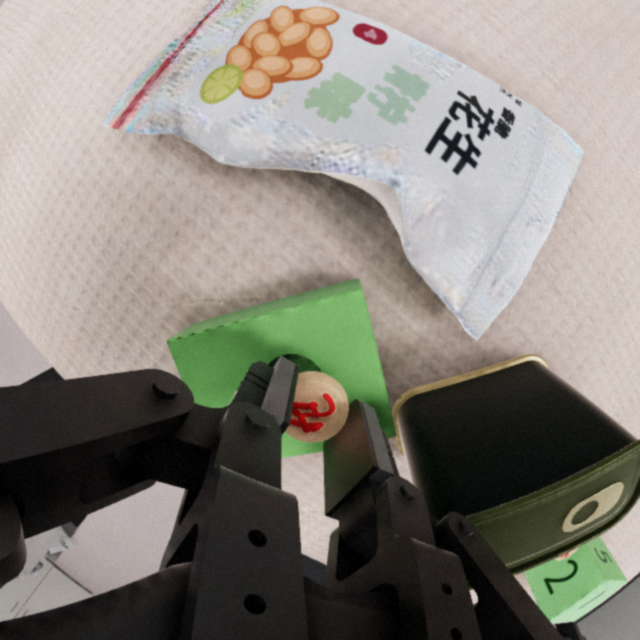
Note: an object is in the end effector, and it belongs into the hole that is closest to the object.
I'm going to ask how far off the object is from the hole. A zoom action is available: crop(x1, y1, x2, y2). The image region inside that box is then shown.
crop(250, 300, 420, 470)
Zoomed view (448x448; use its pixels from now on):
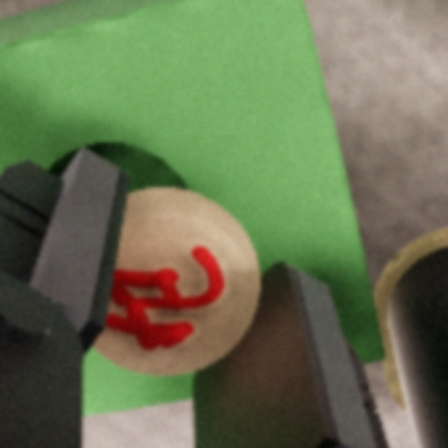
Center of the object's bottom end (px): [162, 265]
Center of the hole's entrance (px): [114, 220]
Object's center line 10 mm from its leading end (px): [163, 300]
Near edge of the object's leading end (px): [184, 186]
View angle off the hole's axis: 27°

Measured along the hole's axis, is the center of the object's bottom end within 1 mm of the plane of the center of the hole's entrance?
No
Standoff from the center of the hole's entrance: 18.0 mm
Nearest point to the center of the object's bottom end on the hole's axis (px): [95, 276]
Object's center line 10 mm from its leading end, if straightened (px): [154, 304]
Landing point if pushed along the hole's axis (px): [173, 209]

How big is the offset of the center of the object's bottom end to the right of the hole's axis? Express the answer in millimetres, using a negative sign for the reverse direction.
+8.4

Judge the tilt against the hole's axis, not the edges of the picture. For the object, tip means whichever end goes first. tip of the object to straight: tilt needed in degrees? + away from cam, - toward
-4°

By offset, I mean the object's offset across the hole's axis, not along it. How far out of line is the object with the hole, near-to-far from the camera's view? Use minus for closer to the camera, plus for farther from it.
-4.3 mm

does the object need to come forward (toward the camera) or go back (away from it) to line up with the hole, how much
back, 4.3 mm

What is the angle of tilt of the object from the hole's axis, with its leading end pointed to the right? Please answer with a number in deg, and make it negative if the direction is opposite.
-5
